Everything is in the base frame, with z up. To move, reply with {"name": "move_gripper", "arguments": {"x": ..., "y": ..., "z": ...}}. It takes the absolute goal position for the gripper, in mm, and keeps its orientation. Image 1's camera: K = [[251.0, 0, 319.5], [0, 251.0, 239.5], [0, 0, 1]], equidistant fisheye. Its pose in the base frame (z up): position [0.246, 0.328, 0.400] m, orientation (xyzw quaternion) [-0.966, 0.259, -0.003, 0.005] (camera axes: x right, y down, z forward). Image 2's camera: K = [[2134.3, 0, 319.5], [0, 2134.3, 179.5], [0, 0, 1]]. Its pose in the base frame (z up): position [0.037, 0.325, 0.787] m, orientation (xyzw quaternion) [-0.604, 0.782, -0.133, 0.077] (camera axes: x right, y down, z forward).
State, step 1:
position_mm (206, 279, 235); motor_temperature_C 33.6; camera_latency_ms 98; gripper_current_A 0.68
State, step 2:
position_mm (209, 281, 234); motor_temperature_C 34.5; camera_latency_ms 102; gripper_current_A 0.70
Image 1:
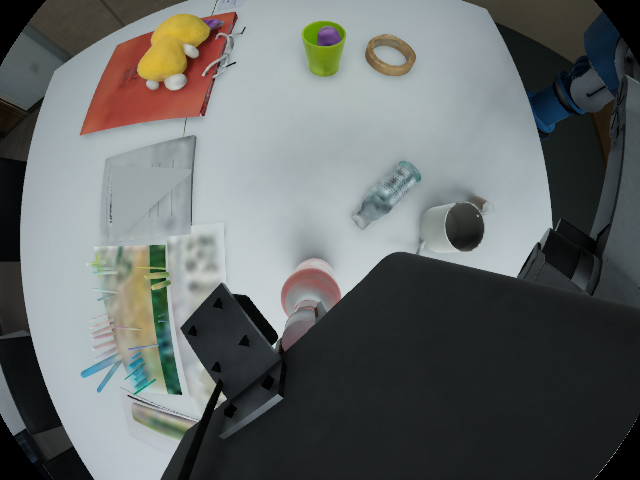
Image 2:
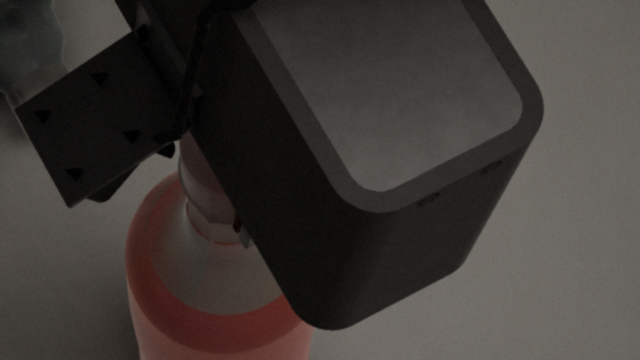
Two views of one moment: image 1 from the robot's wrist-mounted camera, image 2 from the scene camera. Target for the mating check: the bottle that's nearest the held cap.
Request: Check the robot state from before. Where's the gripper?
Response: (209, 281, 234)
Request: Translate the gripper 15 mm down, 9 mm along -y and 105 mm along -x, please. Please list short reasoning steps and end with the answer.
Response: Now at (209, 281, 234)
Move by (-105, -9, -15)
x: 209 - 105 = 104
y: 281 - 9 = 272
z: 234 - 15 = 219
Answer: {"name": "move_gripper", "arguments": {"x": 104, "y": 272, "z": 219}}
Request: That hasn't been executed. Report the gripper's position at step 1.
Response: (206, 279, 235)
